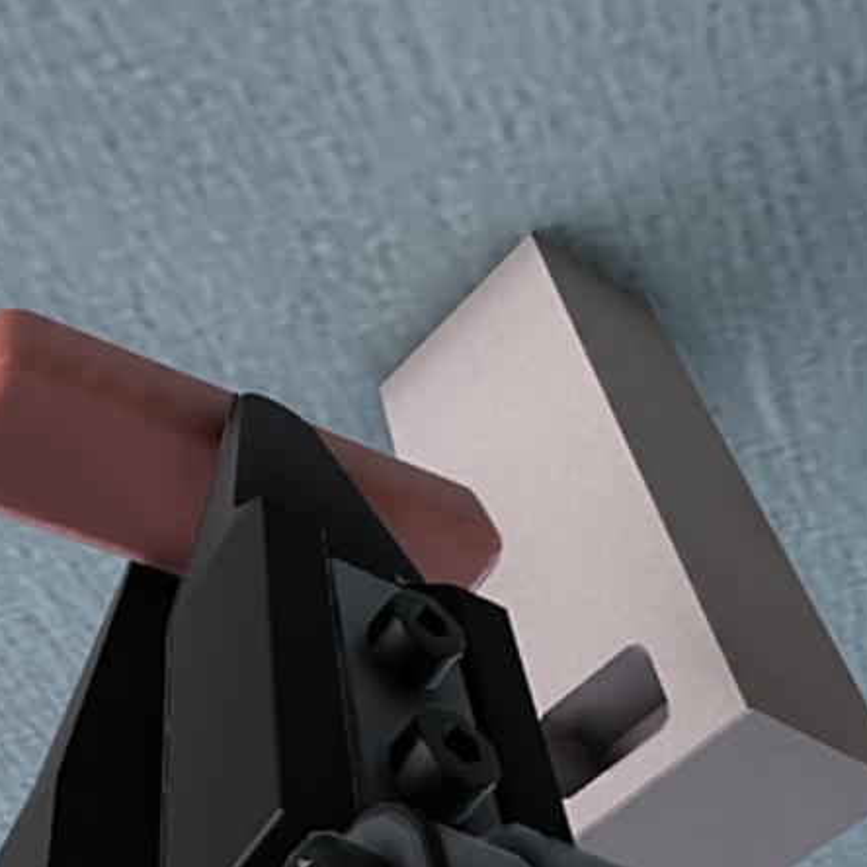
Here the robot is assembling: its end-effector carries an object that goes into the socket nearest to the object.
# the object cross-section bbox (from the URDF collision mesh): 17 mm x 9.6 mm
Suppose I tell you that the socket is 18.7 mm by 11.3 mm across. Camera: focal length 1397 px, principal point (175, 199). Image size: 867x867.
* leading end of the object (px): (456, 576)
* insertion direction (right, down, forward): [0.82, 0.46, 0.34]
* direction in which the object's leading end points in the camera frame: [0.84, 0.39, 0.37]
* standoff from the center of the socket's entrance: 31.3 mm
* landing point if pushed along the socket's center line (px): (669, 680)
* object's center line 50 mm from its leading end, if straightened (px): (42, 374)
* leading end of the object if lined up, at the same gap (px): (389, 624)
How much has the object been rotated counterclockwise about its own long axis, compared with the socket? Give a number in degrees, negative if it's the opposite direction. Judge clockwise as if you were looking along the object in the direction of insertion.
9
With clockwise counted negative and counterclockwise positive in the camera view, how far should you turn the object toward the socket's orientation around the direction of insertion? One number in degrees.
-9°
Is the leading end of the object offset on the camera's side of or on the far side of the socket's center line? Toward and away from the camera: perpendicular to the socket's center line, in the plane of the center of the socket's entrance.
camera's side
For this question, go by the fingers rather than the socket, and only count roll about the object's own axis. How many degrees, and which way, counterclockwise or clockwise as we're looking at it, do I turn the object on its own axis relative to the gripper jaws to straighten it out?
2 degrees clockwise
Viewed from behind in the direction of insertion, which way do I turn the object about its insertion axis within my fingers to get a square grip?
Clockwise
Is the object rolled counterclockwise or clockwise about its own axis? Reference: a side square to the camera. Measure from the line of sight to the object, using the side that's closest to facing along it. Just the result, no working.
clockwise
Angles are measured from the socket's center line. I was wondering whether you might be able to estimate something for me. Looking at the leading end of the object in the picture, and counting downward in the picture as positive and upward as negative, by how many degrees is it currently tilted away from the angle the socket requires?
-5°
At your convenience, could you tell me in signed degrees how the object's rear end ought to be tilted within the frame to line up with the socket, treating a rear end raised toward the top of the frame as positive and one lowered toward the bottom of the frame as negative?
+5°
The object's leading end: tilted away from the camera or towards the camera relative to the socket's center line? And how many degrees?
away, 1 degree
